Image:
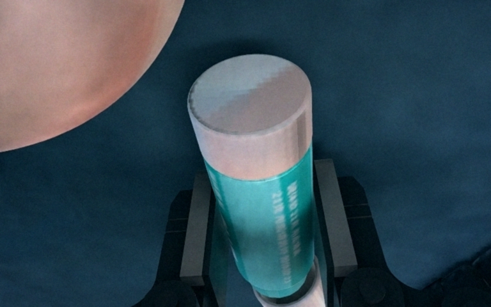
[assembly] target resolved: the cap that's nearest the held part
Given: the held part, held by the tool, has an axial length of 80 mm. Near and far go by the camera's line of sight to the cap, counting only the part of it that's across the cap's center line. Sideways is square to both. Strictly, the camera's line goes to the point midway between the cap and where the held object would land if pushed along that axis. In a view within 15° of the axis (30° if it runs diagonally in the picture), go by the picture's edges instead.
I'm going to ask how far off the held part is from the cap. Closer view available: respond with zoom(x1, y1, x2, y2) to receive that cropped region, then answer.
zoom(120, 17, 410, 307)
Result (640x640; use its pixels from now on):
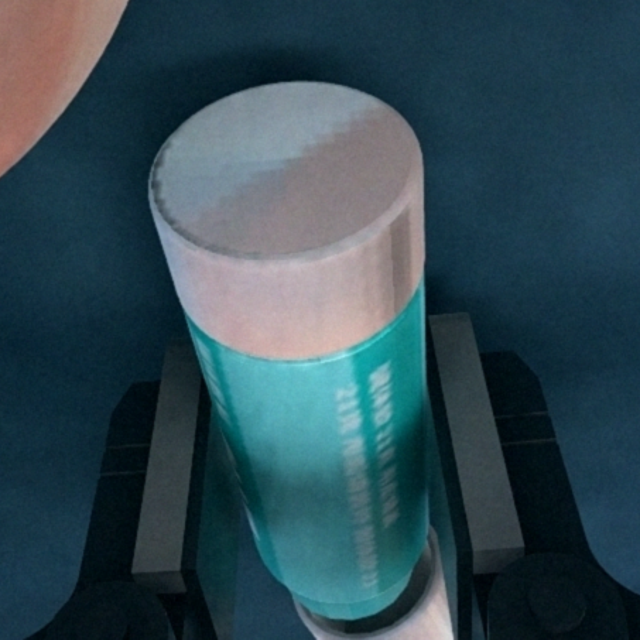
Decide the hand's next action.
Tilt the held part's back end 11° left and 11° farther from the camera, pivoting on its leading end. Move the held part 1.2 mm right and 1.9 mm farther from the camera. Then push it straight in.
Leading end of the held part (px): (346, 554)
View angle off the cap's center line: 34°
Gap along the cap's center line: 8.6 mm
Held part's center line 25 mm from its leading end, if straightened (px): (286, 463)
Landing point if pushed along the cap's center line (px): (363, 580)
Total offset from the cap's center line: 2.3 mm
